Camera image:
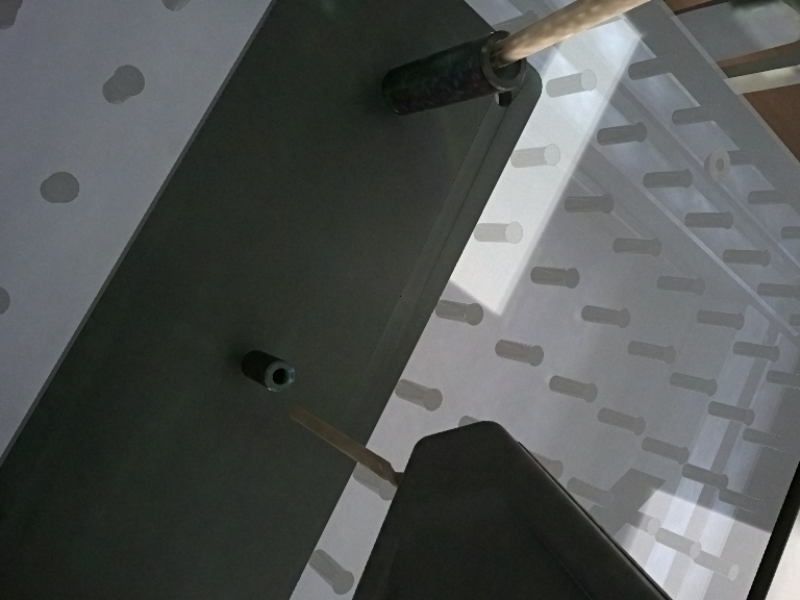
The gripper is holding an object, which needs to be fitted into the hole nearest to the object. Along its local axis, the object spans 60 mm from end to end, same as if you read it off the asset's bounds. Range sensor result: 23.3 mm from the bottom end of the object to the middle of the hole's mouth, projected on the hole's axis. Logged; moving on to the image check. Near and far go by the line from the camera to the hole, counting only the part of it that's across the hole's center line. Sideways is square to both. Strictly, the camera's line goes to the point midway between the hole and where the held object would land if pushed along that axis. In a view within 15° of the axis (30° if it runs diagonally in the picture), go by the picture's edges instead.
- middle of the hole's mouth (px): (280, 376)
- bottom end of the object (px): (294, 411)
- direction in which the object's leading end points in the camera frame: [-0.51, -0.12, 0.85]
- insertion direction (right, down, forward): [-0.51, -0.09, 0.86]
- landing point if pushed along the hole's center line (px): (248, 385)
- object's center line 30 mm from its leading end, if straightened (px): (382, 459)
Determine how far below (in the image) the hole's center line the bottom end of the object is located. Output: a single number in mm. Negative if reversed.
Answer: 4.4
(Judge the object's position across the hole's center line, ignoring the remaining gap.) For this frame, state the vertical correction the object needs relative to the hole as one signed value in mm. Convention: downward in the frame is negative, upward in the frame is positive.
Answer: +4.4 mm
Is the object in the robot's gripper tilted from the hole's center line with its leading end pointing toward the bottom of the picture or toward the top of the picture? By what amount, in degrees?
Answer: up, 2°
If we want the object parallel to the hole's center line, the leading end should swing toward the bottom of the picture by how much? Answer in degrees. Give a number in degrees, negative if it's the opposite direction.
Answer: 2
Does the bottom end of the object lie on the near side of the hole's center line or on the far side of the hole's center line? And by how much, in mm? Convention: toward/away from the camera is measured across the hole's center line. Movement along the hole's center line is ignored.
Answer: near side, 5.2 mm
